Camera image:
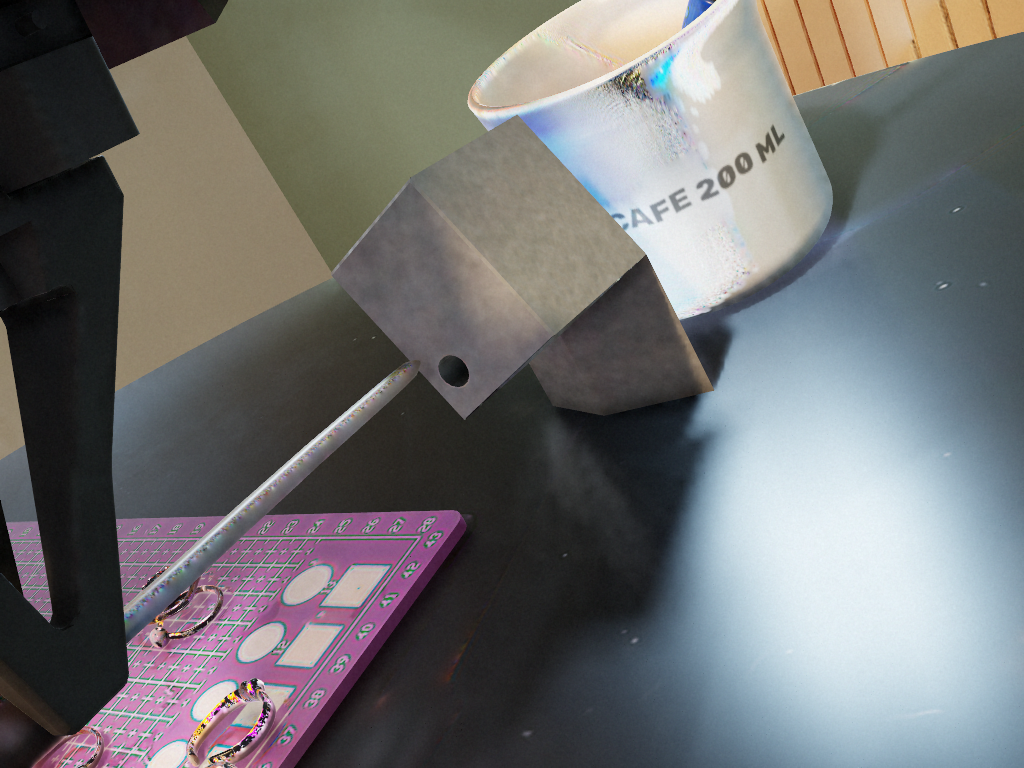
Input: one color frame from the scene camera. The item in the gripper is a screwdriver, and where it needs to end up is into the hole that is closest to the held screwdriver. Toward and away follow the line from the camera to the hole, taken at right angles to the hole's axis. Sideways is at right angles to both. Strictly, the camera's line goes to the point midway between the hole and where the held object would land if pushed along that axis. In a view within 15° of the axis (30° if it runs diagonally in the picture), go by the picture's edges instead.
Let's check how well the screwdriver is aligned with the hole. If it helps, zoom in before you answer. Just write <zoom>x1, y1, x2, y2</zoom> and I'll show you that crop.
<zoom>350, 270, 530, 450</zoom>
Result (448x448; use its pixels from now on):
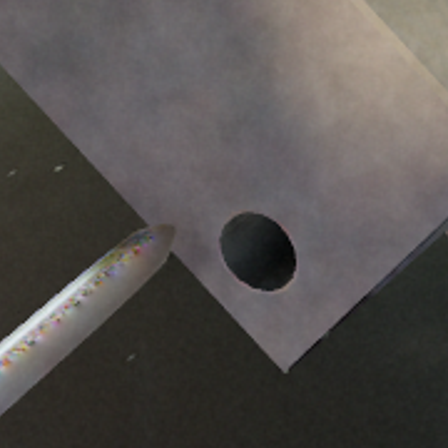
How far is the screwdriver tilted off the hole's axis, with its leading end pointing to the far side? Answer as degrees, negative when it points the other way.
-2
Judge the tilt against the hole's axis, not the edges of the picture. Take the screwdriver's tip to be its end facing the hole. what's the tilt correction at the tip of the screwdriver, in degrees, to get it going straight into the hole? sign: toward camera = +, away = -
-2°
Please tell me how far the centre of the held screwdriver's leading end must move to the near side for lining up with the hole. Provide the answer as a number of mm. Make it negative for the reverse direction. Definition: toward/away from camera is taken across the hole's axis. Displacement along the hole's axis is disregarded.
1.6
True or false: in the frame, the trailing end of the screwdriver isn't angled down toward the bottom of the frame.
False
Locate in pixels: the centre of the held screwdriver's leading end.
(172, 228)
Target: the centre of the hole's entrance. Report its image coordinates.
(257, 251)
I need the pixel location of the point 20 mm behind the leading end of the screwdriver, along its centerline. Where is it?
(40, 340)
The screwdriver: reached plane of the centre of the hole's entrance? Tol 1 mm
No
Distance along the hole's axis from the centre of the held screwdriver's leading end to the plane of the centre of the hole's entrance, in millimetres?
4.8 mm
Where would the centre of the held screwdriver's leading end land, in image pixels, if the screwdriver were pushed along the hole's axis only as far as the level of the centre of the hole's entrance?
(201, 204)
